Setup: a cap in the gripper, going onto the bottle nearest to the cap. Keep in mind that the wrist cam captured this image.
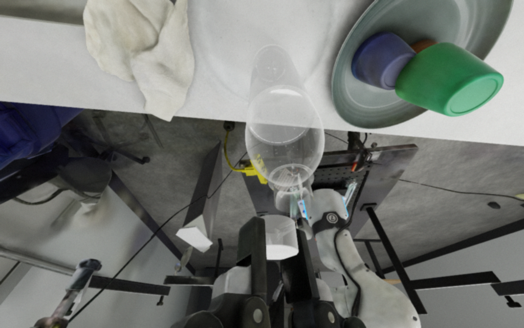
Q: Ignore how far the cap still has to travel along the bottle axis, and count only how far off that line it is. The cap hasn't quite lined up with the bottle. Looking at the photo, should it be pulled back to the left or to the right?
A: It should be pulled back to the right.
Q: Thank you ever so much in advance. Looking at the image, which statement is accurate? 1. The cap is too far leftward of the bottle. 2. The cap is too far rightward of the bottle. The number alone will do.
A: 1
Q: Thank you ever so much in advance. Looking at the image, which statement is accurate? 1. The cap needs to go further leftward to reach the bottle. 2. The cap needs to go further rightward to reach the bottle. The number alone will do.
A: 2
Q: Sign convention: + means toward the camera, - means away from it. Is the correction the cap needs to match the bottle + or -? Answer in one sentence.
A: The correction is +.
